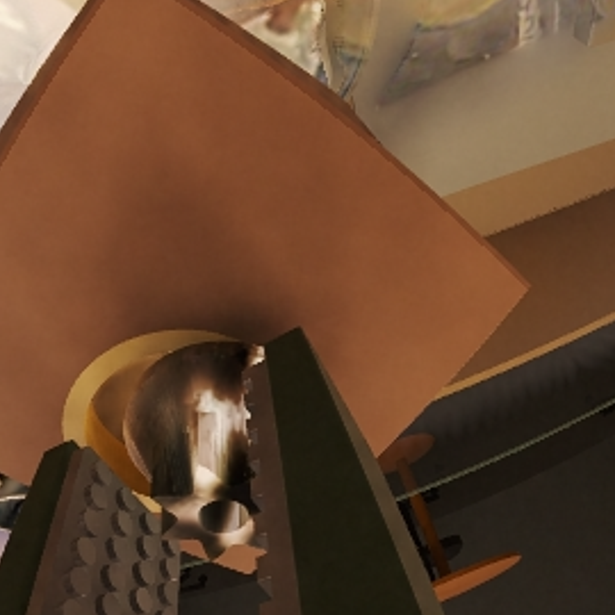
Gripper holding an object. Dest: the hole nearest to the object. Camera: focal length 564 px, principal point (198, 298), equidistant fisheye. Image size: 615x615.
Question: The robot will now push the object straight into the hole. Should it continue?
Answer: No. Swing the object's rear end 5° to the right, pivoting on its leading end. Move the object 6.0 mm to the left and 4.4 mm further from the camera. Then slide it straight in.
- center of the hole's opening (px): (180, 433)
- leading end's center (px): (221, 423)
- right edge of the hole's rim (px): (276, 420)
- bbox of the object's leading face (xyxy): [126, 340, 315, 489]
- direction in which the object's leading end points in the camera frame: [0.02, -0.43, 0.90]
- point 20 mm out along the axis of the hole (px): (188, 532)
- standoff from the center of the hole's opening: 4.2 mm
